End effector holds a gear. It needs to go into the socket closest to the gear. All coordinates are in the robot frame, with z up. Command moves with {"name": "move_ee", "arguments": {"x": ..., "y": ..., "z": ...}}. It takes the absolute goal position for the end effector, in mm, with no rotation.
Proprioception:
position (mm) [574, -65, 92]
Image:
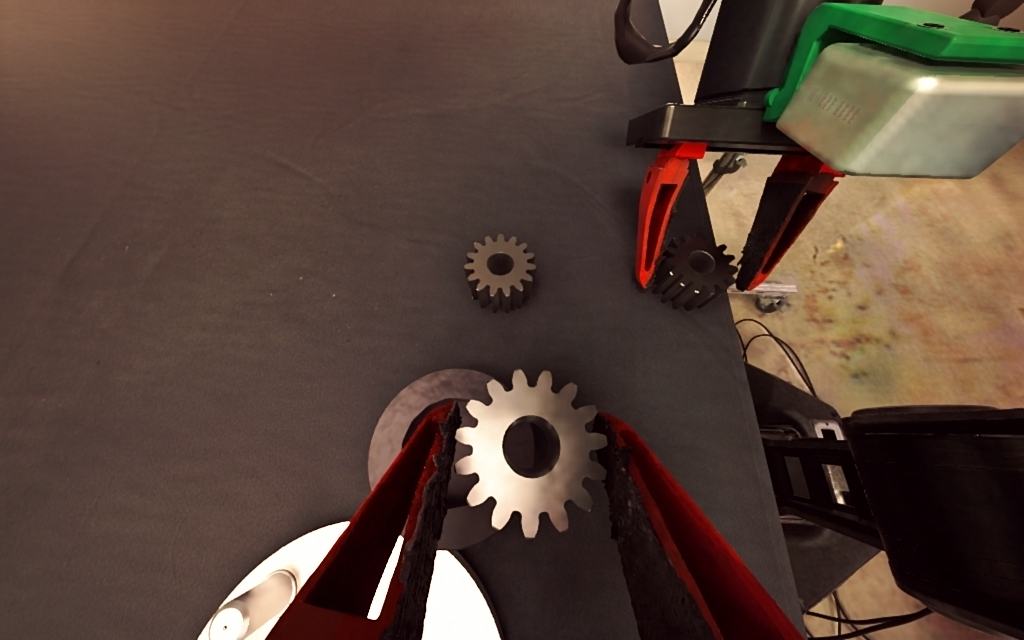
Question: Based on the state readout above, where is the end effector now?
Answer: [574, -65, 92]
